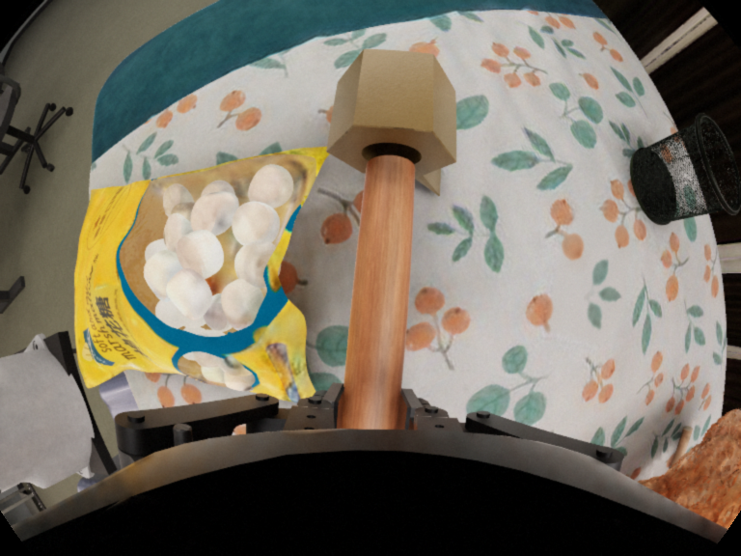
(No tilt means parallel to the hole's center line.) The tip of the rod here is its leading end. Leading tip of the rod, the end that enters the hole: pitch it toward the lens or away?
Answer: Toward the lens
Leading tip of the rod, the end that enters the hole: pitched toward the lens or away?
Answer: Away
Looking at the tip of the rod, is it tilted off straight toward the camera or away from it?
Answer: Away
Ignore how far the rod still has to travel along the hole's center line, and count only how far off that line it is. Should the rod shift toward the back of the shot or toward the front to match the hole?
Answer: Toward the front
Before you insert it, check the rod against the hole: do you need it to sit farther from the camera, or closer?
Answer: Closer
